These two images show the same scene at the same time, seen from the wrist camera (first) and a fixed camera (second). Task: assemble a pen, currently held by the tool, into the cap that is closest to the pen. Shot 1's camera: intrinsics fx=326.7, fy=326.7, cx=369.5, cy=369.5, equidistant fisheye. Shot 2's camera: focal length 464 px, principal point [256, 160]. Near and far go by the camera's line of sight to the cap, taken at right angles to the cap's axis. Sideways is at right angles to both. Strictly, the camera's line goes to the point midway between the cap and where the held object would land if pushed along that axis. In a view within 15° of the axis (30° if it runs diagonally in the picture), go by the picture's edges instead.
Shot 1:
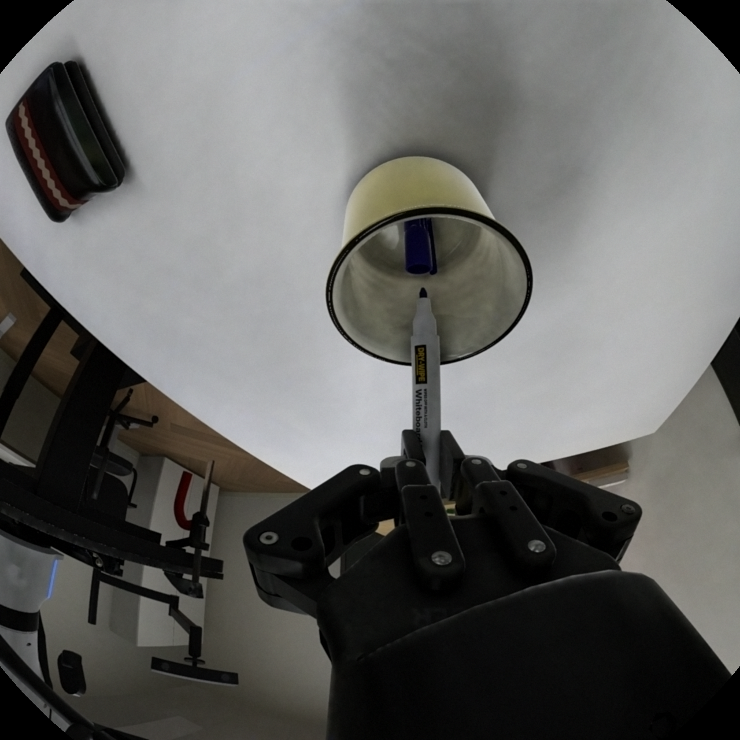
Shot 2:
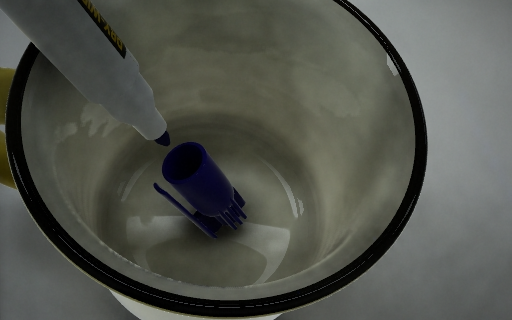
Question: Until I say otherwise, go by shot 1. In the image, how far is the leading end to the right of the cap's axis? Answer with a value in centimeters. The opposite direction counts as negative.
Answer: +0.2

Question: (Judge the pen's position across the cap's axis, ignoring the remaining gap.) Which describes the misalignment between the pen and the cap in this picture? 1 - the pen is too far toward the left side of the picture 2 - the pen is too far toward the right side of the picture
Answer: 2

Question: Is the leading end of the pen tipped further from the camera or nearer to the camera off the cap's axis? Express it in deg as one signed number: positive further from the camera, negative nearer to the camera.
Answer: +1

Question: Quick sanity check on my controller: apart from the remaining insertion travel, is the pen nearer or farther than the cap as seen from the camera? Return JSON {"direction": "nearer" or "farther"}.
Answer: {"direction": "nearer"}

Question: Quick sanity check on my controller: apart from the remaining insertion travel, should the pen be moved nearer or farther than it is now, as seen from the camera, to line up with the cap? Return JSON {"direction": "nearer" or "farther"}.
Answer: {"direction": "farther"}
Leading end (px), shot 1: [422, 287]
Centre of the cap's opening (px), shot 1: [418, 269]
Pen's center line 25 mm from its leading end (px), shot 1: [424, 330]
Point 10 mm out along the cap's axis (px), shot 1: [419, 285]
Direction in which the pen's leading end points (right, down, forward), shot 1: [0.00, -0.99, 0.13]
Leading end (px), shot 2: [168, 144]
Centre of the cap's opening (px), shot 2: [183, 162]
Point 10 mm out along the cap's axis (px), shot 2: [167, 144]
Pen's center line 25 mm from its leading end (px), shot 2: [119, 88]
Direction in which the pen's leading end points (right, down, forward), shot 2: [0.33, 0.53, 0.78]
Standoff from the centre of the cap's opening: 1.2 cm
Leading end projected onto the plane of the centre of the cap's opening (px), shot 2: [187, 165]
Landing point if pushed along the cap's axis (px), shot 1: [421, 267]
